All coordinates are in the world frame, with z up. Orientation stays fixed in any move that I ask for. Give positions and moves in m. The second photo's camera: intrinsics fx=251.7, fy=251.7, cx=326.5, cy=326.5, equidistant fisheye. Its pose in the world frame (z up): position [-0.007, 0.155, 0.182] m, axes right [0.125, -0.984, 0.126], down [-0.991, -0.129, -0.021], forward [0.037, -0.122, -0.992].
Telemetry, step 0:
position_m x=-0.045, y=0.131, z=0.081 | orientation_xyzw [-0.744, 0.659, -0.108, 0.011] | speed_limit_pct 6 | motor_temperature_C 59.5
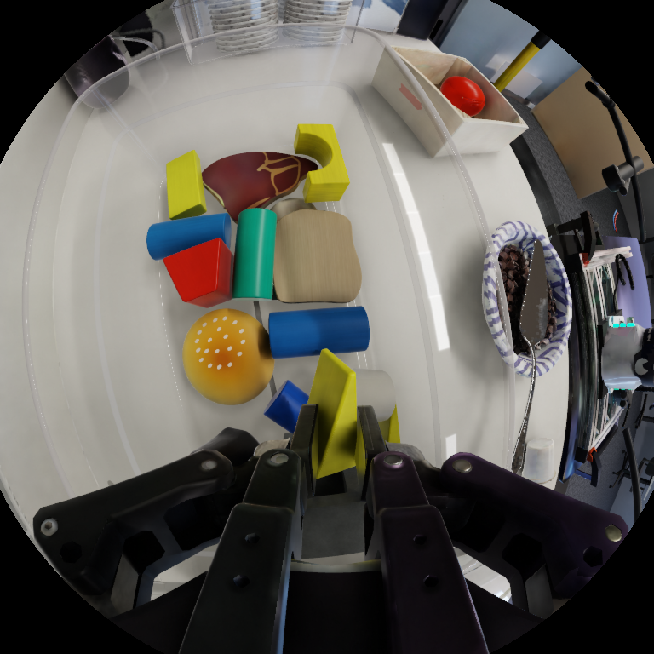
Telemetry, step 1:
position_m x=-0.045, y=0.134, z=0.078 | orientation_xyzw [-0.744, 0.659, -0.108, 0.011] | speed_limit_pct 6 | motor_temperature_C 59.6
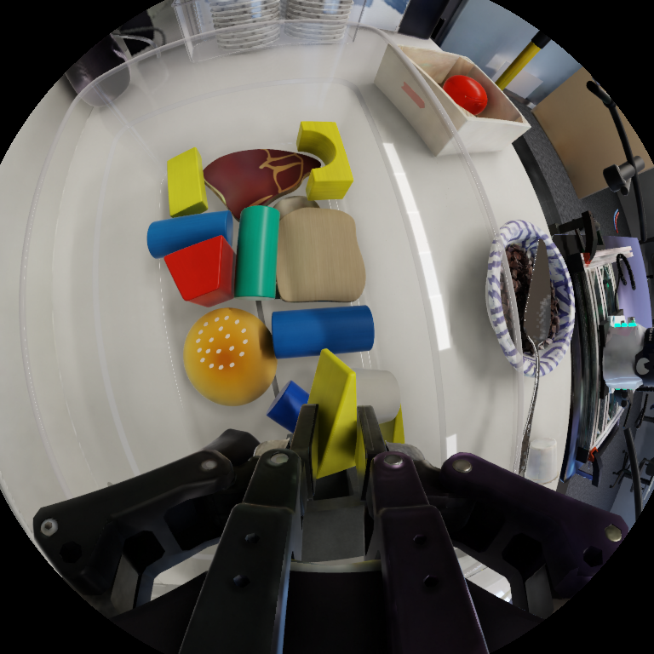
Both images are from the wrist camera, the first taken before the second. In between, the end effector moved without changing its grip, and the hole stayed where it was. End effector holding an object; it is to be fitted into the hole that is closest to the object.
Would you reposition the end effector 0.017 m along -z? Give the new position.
x=-0.045, y=0.134, z=0.061

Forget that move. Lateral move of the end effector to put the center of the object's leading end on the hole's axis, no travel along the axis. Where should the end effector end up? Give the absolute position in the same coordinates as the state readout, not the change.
x=-0.045, y=0.135, z=0.078
